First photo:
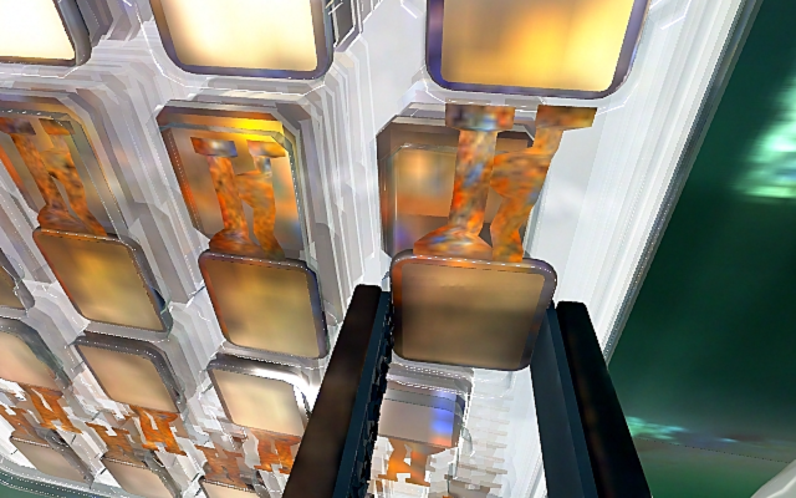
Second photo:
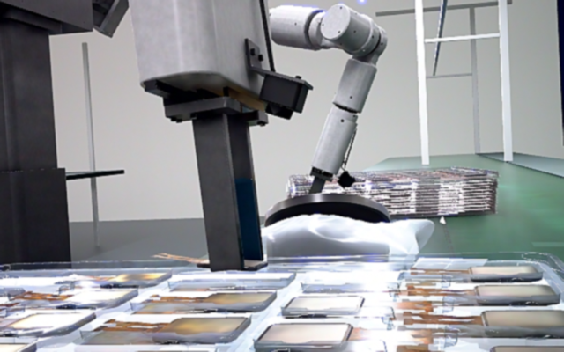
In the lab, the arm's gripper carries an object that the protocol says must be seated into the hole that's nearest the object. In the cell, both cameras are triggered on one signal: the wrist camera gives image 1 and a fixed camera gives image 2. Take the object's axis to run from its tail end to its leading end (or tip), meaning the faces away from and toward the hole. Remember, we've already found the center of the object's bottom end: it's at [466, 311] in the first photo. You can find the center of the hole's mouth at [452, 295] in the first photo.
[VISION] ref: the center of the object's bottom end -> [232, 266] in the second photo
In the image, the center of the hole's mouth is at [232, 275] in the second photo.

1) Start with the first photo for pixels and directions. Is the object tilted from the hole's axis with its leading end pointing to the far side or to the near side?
Near side
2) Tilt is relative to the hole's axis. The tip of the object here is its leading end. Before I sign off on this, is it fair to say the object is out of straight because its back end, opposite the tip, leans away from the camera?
Yes
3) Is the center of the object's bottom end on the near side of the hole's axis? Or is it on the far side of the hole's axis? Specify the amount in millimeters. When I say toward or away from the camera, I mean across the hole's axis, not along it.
0.5 mm to the near side
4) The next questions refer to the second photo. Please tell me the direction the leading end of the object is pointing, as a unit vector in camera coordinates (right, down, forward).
[-0.04, 1.00, 0.00]
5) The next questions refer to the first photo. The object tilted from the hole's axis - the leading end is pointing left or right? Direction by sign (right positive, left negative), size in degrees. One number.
-4.0
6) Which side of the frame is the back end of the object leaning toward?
Right
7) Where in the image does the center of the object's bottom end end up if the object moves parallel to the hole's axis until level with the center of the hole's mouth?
[467, 296]
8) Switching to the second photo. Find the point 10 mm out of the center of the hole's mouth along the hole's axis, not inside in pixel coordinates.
[231, 259]
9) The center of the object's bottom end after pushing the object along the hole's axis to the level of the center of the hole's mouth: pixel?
[233, 274]
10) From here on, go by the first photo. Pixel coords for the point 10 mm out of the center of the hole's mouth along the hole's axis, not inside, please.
[447, 326]
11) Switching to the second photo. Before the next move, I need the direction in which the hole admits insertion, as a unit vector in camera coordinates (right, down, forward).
[0.05, 1.00, 0.04]
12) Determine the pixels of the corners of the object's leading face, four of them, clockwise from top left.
[193, 267], [212, 261], [269, 265], [255, 272]
